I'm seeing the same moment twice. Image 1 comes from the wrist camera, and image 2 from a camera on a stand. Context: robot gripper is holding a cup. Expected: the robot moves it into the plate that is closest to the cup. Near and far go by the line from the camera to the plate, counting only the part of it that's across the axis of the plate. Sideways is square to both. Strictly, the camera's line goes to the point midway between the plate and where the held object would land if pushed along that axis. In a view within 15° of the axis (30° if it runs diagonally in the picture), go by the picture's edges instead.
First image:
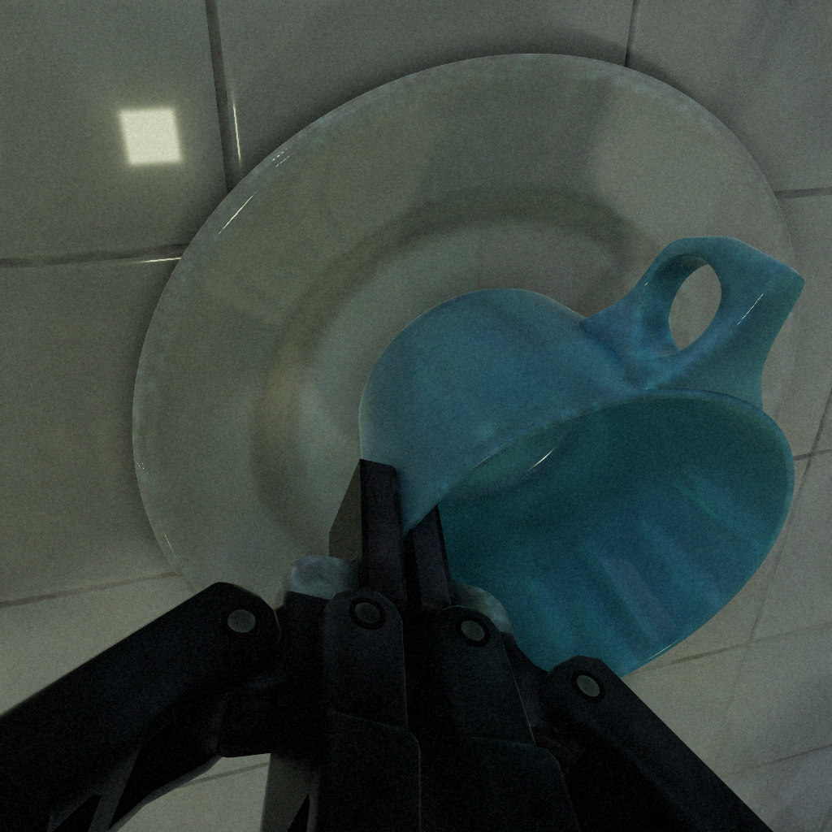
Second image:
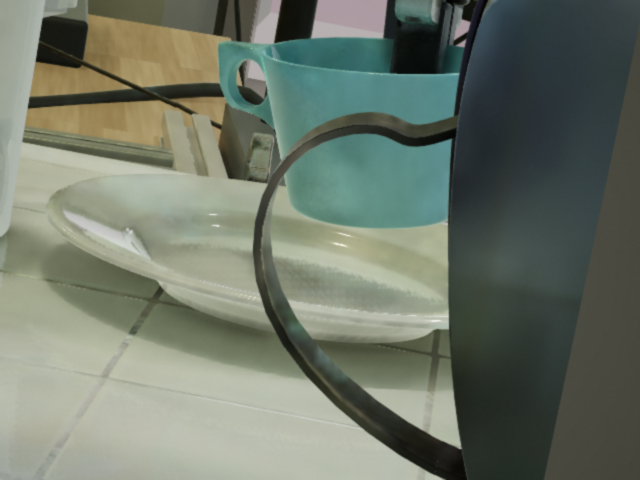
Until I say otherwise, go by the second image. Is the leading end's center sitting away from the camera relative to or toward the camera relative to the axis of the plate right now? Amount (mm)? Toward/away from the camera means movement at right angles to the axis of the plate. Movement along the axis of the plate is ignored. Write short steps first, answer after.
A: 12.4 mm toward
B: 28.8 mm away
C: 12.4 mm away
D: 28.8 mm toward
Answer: The second image: leading end at (372, 211), plate at (310, 243)
The first image: leading end at (478, 396), plate at (498, 429)
Let g be the gap along the axis, d the offset away from the second image's camera, and s the offset to the right in the second image
s ≈ 22.6 mm
In the second image it looks 17.4 mm out along the axis: 0.98 g + 0.22 d = 17.4
In the first image it looks 0.9 mm across the axis (right is positive): -0.86 d + 0.51 s = 0.9
Solving: g = 15.0 mm, d = 12.4 mm
Final answer: C

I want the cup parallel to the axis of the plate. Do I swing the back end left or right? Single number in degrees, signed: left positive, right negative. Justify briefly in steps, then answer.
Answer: Leading end at (372, 211)
50 mm back along its center line: (381, 91)
If it were straight, that would be at (395, 92)
The difference has a component of 14.0 px left
At about 2.47 px/mm, that's 14.0 / 2.47 = 5.7 mm
Its back end leans asin(5.7 / 50) = 7° that way, so its leading end points right
Final answer: -7

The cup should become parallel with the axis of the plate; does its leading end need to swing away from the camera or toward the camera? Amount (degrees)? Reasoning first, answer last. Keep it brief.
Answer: If it were straight, the cup would be seen about 78° from end-on
It's seen about 77° from end-on
Its back end leans 78 - 77 = 1° toward the camera, so its leading end points away from the camera
Final answer: toward, 1°
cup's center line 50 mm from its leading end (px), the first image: (560, 524)
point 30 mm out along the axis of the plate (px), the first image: (538, 485)
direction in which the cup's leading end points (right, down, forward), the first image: [-0.31, -0.59, 0.75]
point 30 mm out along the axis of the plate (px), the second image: (323, 171)
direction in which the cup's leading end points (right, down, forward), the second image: [-0.06, 0.97, 0.24]
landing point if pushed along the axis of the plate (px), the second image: (366, 246)
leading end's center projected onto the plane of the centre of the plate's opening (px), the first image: (460, 370)
